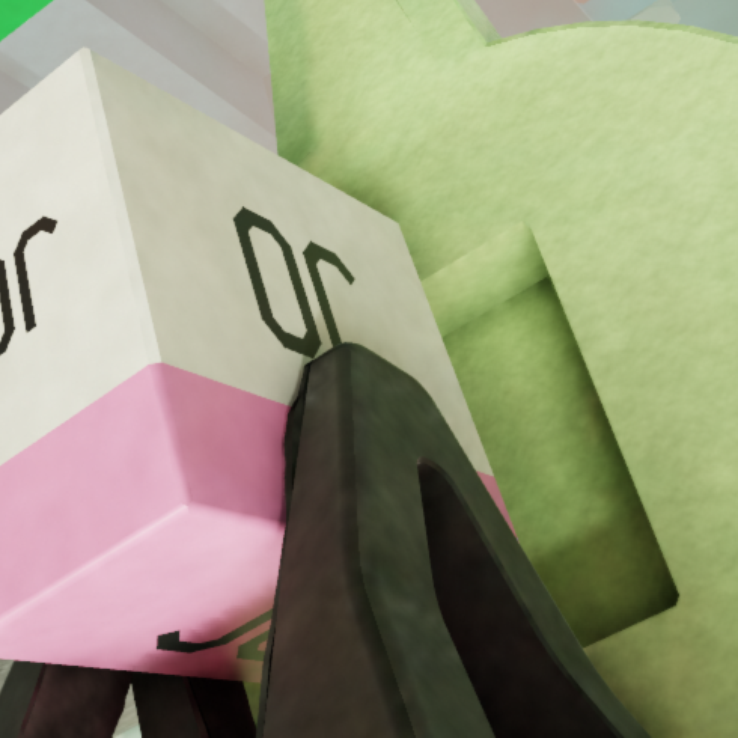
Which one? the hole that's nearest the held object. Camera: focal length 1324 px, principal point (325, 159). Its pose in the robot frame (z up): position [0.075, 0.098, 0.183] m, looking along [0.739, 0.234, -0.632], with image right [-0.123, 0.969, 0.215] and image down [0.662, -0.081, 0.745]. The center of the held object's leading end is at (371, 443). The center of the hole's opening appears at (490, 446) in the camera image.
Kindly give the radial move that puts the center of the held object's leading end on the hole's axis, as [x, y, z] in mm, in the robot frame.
[-9.5, 10.0, 6.1]
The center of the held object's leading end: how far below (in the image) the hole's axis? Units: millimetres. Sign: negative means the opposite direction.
6.6
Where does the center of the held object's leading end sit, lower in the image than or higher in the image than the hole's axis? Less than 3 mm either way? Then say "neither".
Lower
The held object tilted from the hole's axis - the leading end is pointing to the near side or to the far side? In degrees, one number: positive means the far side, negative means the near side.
2
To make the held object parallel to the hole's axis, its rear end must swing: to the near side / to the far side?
Far side
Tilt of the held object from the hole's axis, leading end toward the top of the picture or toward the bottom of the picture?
Up
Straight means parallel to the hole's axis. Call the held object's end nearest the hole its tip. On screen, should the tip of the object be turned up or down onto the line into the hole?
down
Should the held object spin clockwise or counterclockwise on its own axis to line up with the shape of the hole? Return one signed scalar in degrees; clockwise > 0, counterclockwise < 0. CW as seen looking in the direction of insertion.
1
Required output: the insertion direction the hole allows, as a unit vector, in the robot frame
[0.73, 0.69, 0.00]
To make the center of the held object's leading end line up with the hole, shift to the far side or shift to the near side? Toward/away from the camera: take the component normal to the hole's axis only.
Near side
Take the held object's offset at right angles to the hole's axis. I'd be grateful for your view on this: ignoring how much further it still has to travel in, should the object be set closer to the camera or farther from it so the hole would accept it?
closer
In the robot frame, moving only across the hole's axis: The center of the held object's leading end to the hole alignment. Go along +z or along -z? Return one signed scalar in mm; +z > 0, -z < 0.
6.1
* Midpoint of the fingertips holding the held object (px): (244, 468)
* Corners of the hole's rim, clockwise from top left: (343, 327), (526, 218), (682, 602), (447, 710)
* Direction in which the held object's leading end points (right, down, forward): [0.59, 0.35, 0.73]
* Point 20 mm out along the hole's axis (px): (404, 399)
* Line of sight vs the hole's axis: 33°
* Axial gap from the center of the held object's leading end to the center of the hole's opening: 4.4 mm
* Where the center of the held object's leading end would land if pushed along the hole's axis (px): (389, 452)
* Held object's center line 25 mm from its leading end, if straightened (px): (252, 384)
